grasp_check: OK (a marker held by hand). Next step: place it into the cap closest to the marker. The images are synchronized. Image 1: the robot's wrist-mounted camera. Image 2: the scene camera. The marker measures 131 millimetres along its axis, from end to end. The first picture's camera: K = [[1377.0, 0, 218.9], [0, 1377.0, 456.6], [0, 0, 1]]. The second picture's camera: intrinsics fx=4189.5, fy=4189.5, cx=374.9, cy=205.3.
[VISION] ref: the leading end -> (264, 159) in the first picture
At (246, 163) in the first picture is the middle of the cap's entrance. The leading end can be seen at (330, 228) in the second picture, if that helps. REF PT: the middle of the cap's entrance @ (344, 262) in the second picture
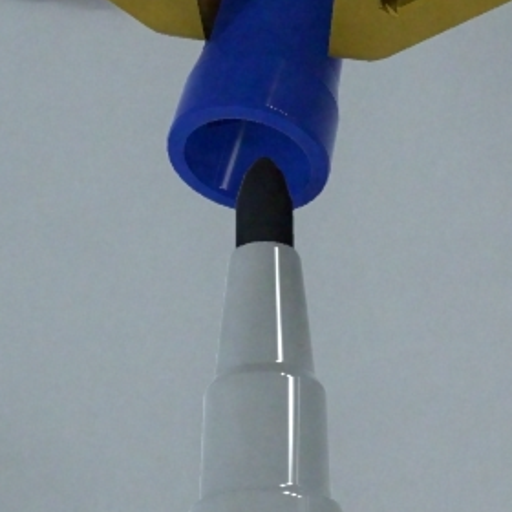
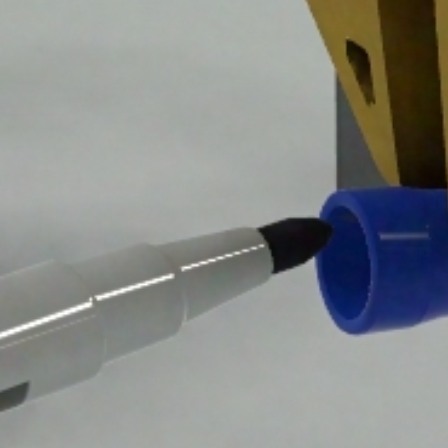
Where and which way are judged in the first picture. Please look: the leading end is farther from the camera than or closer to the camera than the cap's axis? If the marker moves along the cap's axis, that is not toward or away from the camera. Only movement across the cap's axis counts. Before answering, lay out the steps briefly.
The first picture: leading end at (264, 159), cap at (246, 163)
The second picture: leading end at (330, 228), cap at (344, 262)
Let g be the gap along the axis, d the offset away from the first picture's camera, and s the offset to the right in the first picture
s ≈ 1.3 mm
In the first picture it looks -0.7 mm out along the axis: 0.79 g + 0.61 d = -0.7
In the second picture it looks -3.3 mm across the axis (down is positive): 0.86 d + 0.5 s = -3.3
Solving: g = 2.7 mm, d = -4.6 mm
Final answer: Closer
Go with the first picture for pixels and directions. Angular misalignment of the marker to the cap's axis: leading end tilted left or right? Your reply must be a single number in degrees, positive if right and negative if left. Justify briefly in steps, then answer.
Leading end at (264, 159)
20 mm back along its center line: (265, 394)
If it were straight, that would be at (211, 373)
The difference has a component of 57.9 px right
At about 13.47 px/mm, that's 57.9 / 13.47 = 4.3 mm
Its back end leans asin(4.3 / 20) = 12° that way, so its leading end points left
Final answer: -12
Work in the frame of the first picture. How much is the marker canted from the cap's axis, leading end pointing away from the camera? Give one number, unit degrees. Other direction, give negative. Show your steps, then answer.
If it were straight, the marker would be seen about 52° from end-on
It's seen about 59° from end-on
Its back end leans 59 - 52 = 7° farther from the camera, so its leading end points closer to the camera
Final answer: -7
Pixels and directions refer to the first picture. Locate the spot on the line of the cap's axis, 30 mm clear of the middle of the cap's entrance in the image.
(166, 482)
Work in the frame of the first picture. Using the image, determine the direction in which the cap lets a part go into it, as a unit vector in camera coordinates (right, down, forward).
[0.21, -0.88, 0.43]
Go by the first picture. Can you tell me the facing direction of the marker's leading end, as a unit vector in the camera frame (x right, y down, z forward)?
[0.01, -0.95, 0.32]
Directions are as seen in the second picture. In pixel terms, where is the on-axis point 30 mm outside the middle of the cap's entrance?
(48, 293)
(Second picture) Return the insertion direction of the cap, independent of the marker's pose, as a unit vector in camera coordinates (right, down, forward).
[0.90, -0.09, 0.43]
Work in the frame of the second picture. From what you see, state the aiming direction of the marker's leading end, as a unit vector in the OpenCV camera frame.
[0.79, -0.28, 0.54]
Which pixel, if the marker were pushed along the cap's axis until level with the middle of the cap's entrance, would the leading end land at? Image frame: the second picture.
(356, 226)
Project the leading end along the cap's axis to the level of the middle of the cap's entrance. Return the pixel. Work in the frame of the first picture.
(270, 133)
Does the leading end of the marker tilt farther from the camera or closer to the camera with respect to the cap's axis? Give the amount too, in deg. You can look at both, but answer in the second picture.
Farther, 8 deg
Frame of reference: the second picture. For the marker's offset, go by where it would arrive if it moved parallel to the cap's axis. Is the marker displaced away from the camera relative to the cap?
No
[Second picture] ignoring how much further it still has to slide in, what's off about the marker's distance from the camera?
it's too close
